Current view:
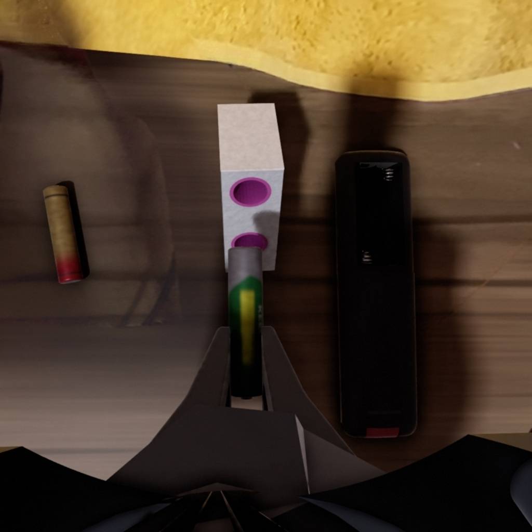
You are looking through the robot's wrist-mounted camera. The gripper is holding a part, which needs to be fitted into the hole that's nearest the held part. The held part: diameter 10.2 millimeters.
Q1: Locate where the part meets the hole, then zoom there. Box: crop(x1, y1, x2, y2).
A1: crop(110, 100, 390, 380)
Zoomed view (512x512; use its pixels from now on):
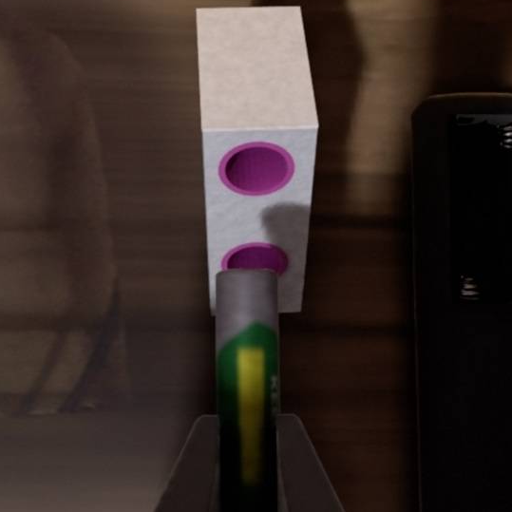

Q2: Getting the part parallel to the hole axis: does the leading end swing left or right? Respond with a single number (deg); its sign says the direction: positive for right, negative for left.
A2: -4

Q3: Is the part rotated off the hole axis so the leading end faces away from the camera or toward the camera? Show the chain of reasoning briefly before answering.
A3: If it were straight, the part would be seen about 52° from end-on
It's seen about 83° from end-on
Its tail end leans 83 - 52 = 31° away from the camera, so its leading end points toward the camera
So: Toward

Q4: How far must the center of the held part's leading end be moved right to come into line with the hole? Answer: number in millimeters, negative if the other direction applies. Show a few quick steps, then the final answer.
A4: Leading end at [246, 271], hole at [256, 169]
Gap along the axis ≈ 28.0 mm
Pushed straight in, it lands at [237, 150]
Its miss has a component of 17.7 px left
Scale that way ≈ 5.4 px/mm
Offset = 17.7 / 5.4 = 3.3 mm
So: 3.3

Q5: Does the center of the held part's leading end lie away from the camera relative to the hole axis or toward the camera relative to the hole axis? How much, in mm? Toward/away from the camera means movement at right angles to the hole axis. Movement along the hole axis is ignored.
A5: Toward, 5.4 mm

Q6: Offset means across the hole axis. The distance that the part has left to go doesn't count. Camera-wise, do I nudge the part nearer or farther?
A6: farther
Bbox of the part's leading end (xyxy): [215, 267, 277, 275]
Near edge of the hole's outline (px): [254, 146]
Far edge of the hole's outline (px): [258, 191]
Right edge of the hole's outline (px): [288, 167]
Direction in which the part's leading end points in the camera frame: [-0.02, -1.00, 0.09]
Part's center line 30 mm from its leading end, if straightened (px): [259, 434]
